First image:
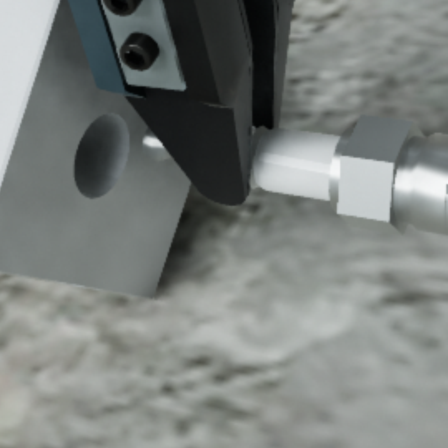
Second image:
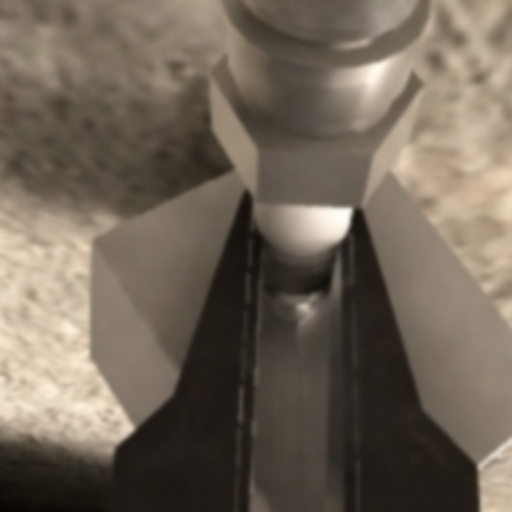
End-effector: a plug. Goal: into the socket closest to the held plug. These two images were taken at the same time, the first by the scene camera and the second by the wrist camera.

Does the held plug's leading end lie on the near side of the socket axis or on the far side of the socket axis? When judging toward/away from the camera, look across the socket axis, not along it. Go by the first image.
Far side
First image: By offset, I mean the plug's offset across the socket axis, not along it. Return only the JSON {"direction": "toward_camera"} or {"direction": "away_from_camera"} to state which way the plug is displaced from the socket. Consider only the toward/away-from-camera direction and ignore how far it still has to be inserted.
{"direction": "away_from_camera"}
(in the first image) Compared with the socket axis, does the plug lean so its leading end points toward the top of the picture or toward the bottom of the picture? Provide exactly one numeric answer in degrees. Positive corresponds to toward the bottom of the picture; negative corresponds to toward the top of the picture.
7.6
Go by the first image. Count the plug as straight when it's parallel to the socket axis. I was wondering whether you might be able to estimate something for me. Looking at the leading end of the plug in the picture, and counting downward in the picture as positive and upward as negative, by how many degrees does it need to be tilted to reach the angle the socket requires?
-7.6°
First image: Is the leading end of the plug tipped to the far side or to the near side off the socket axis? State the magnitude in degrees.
Near side, 7.7°
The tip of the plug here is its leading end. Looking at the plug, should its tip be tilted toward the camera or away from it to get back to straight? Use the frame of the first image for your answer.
away
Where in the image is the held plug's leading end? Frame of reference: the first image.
(149, 141)
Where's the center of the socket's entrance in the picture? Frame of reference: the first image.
(102, 156)
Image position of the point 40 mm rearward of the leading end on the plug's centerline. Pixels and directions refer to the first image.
(382, 175)
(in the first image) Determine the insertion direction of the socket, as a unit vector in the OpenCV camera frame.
[-0.70, -0.28, 0.66]
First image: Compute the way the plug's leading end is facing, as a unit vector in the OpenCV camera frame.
[-0.81, -0.16, 0.56]
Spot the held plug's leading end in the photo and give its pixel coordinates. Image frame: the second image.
(293, 301)
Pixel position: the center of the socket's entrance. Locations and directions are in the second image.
(350, 340)
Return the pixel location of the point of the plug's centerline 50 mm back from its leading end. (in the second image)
(322, 28)
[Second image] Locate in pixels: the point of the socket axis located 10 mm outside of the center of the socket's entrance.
(373, 312)
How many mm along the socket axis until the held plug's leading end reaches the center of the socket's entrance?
2.9 mm
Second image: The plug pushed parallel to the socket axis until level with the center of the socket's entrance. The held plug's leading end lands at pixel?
(288, 310)
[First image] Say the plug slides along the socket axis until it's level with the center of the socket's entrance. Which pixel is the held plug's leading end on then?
(136, 137)
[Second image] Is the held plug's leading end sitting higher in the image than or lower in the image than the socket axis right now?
Higher
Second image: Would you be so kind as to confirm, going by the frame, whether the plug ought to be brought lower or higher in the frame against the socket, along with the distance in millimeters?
Lower, 3.5 mm
